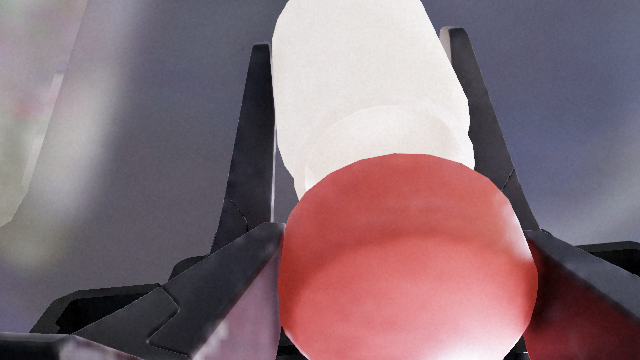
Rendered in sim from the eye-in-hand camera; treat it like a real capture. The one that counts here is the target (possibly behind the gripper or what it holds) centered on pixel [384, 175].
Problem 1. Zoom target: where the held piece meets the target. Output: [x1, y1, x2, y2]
[210, 10, 560, 360]
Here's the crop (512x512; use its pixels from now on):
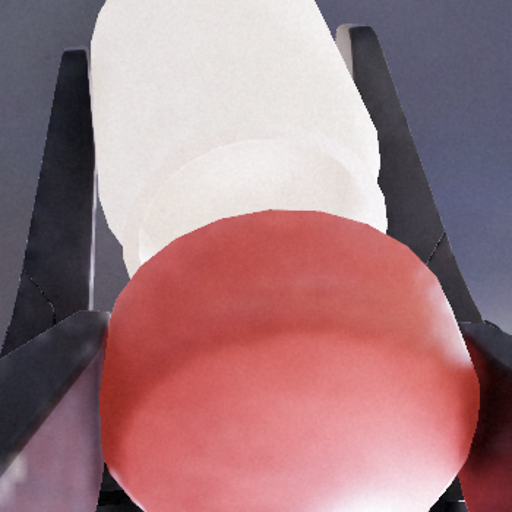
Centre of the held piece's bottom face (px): (277, 357)
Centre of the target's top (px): (255, 242)
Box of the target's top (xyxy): [123, 125, 385, 341]
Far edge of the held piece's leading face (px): (306, 475)
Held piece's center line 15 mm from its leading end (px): (287, 449)
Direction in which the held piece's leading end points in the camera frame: [0.03, -0.56, 0.83]
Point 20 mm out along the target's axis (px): (281, 347)
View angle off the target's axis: 37 deg
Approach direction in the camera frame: [-0.06, -0.59, 0.81]

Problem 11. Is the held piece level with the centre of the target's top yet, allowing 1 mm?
No
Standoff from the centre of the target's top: 13.8 mm
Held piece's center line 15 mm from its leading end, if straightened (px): (300, 453)
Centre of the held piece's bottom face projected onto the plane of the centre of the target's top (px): (260, 286)

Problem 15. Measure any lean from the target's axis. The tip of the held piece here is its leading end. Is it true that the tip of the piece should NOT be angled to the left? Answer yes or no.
no

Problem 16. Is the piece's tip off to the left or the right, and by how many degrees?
The right, 5°

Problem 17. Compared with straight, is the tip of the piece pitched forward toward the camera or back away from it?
The tip is pitched back away from the camera.

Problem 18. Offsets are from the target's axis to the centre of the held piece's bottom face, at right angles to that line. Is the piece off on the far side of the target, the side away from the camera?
Yes

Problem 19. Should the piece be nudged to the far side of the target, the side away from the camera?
No
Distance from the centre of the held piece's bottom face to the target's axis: 7.4 mm
